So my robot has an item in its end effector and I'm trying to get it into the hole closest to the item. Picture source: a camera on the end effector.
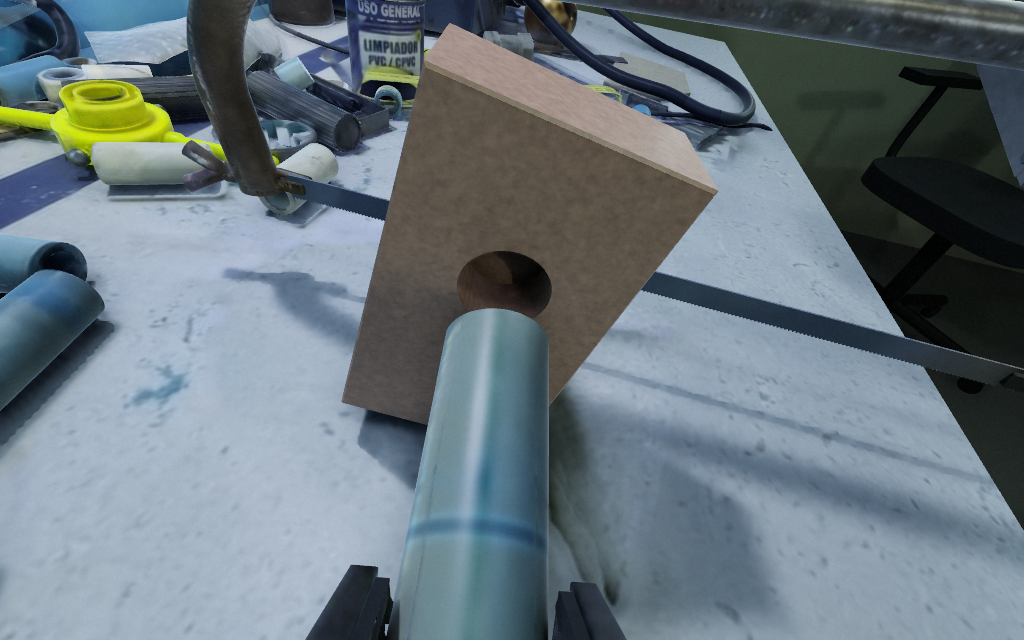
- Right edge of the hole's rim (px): [551, 295]
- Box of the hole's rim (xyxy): [457, 250, 551, 324]
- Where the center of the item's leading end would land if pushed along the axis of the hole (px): [502, 289]
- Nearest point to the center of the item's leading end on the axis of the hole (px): [499, 342]
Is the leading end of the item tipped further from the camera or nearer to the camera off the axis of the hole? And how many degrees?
Nearer, 5°
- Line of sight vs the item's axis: 51°
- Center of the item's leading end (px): [497, 342]
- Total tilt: 5°
